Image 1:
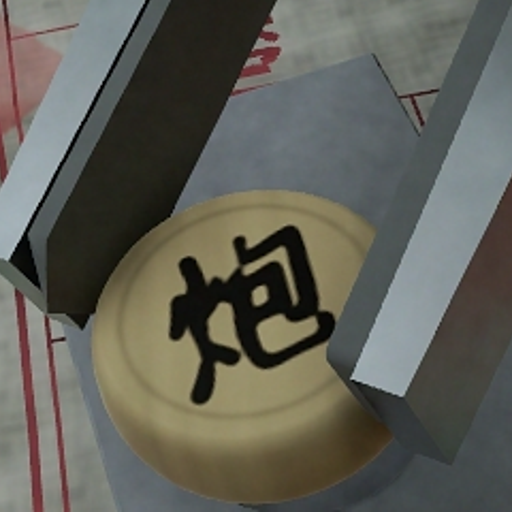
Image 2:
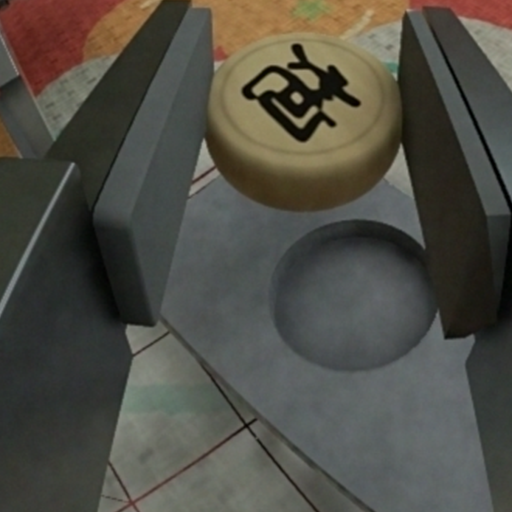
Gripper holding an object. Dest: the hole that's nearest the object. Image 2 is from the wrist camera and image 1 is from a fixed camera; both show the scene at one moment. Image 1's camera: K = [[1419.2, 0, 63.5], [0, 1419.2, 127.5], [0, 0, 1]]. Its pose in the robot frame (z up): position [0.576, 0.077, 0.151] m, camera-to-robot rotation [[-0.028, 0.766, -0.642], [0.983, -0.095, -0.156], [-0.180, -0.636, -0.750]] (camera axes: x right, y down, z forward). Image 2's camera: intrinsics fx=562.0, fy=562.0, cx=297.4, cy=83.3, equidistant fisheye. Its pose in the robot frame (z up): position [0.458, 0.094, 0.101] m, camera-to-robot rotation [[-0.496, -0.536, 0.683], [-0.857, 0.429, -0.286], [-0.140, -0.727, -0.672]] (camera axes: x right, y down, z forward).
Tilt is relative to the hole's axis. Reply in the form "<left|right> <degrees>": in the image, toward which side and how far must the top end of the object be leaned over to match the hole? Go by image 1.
right 7
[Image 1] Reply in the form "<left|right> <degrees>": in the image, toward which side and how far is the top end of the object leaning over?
left 7
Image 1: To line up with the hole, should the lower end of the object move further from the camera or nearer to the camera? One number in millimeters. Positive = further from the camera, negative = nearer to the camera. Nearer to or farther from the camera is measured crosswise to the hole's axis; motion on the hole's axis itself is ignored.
13.3
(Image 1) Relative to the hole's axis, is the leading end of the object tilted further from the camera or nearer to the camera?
nearer
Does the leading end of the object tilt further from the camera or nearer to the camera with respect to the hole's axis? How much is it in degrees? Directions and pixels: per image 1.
5° nearer
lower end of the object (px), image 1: (268, 377)
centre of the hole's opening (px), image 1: (292, 387)
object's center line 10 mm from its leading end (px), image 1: (245, 310)
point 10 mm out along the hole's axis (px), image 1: (287, 339)
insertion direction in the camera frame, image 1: [0.18, 0.64, 0.75]
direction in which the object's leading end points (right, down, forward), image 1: [0.29, 0.68, 0.67]
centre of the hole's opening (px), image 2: (353, 290)
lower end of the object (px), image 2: (302, 142)
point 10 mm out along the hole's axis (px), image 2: (349, 263)
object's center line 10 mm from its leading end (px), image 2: (303, 95)
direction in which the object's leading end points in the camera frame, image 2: [-0.01, 0.72, 0.69]
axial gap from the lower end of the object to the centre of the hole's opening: 25.8 mm
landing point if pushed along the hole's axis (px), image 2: (321, 233)
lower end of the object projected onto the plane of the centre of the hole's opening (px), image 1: (286, 502)
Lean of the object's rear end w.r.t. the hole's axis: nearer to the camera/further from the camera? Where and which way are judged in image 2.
nearer
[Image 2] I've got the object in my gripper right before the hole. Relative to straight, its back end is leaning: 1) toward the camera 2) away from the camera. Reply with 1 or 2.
1
